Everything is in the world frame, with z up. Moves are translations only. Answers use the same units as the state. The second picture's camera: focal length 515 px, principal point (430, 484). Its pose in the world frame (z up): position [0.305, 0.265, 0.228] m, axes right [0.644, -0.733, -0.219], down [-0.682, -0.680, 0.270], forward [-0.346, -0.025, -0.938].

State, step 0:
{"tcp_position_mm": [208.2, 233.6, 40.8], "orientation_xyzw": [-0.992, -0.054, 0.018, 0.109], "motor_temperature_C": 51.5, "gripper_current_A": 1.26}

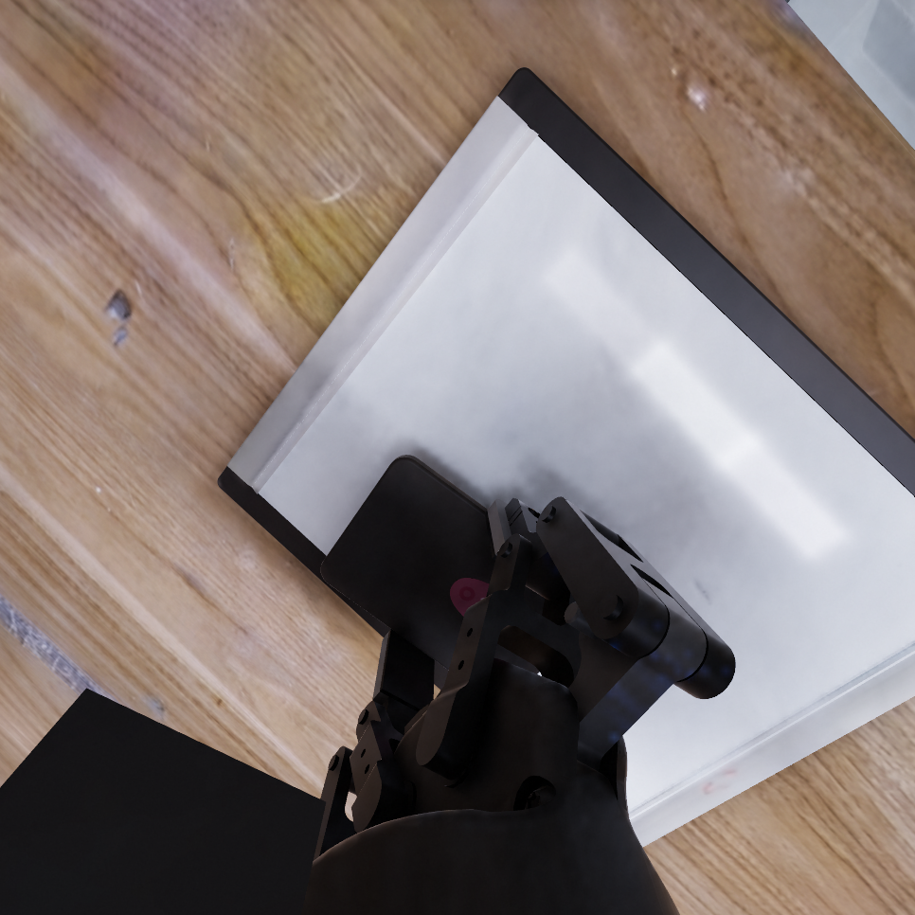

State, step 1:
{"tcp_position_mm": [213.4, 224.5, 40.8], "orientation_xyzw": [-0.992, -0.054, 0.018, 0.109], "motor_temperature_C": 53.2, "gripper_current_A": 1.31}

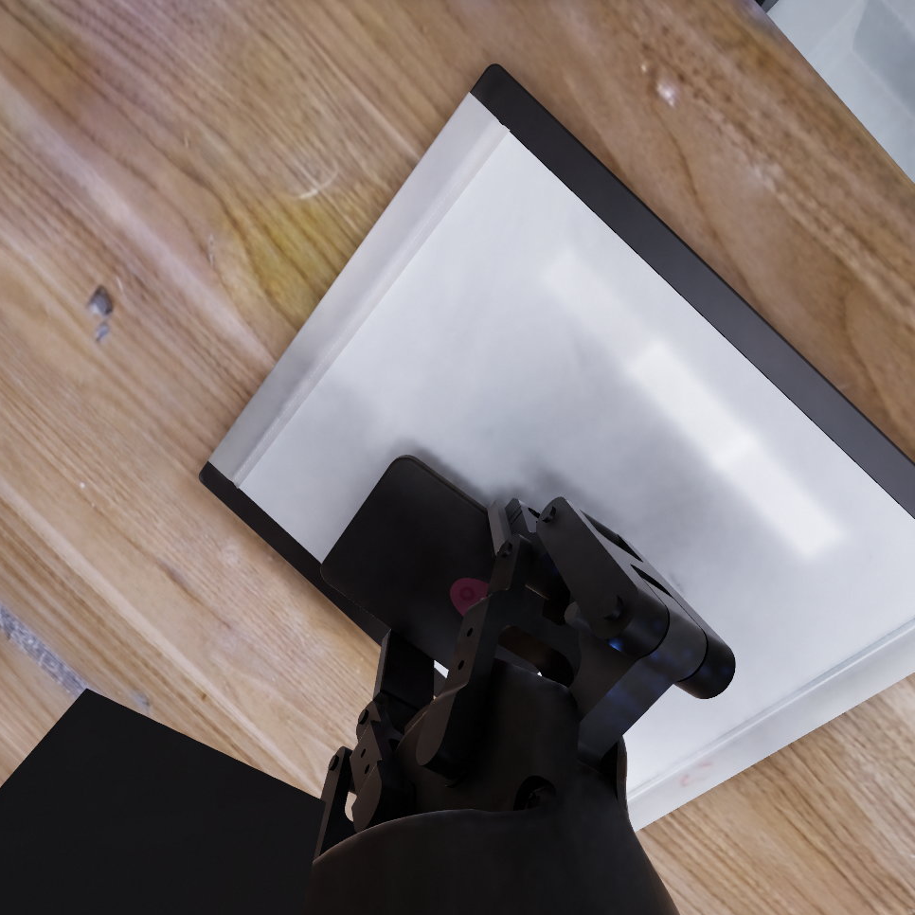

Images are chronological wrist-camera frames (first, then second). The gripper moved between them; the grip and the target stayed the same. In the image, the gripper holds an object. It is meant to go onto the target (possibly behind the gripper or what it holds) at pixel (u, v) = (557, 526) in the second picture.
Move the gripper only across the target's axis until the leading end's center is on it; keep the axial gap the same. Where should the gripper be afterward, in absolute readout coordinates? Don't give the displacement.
[251.7, 205.7, 40.8]
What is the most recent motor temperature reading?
53.2 C
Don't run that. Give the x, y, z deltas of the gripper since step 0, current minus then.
[5.2, -9.1, 0.0]
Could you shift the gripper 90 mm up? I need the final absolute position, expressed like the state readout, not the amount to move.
[213.4, 224.5, 130.8]
